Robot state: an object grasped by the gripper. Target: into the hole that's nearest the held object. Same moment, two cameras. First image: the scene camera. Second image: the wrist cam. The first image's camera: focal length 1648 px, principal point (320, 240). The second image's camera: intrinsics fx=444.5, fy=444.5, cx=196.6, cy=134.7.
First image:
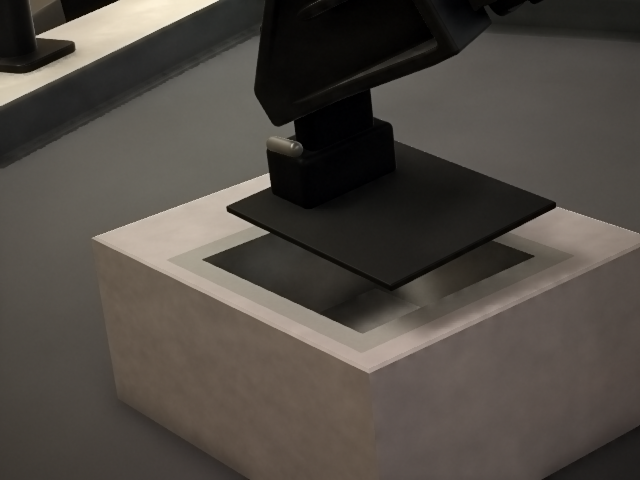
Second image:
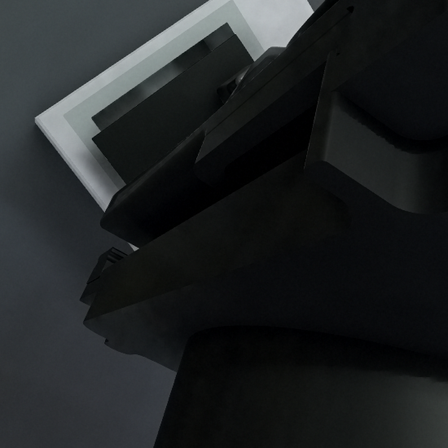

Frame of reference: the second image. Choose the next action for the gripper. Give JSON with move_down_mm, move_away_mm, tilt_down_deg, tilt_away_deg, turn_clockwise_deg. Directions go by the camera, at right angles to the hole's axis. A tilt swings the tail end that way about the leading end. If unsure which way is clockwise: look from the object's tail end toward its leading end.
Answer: {"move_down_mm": -7.6, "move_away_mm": 3.0, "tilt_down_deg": 1, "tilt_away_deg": 4, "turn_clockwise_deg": 0}
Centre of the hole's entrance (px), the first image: (364, 257)
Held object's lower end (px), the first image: (388, 210)
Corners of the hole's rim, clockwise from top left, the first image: (201, 259), (366, 195), (535, 256), (362, 333)
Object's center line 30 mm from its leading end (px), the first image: (378, 110)
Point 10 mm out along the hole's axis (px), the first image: (361, 225)
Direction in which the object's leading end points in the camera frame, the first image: [0.11, 0.88, 0.46]
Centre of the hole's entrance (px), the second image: (203, 127)
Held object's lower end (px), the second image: (210, 145)
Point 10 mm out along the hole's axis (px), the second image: (212, 126)
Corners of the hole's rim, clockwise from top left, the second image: (90, 117), (227, 21), (298, 135), (179, 237)
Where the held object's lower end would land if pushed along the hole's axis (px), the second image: (197, 144)
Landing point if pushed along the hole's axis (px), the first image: (392, 259)
